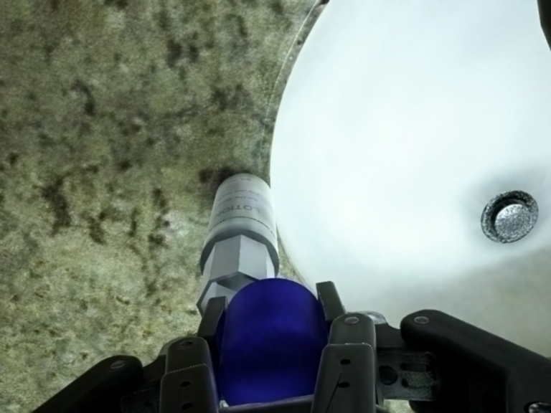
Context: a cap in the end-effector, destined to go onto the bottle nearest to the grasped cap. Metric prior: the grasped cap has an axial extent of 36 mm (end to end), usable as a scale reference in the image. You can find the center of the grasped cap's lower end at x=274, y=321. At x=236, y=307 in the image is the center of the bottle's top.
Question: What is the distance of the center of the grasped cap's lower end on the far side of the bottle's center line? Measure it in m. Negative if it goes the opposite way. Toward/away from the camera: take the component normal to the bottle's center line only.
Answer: 0.0014
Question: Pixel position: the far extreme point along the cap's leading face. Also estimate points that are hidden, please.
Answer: x=273, y=362
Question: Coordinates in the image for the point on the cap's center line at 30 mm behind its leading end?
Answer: x=276, y=377
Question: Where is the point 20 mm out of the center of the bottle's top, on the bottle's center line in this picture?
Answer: x=234, y=339
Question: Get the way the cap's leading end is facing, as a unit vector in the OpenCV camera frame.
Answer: [-0.02, -0.34, 0.94]
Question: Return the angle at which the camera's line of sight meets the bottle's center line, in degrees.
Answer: 33°
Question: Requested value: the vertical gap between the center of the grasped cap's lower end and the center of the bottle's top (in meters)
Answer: 0.0077 m
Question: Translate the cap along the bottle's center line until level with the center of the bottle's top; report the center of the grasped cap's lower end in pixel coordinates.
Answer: x=273, y=309
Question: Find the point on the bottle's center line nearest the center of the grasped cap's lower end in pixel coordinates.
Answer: x=236, y=318
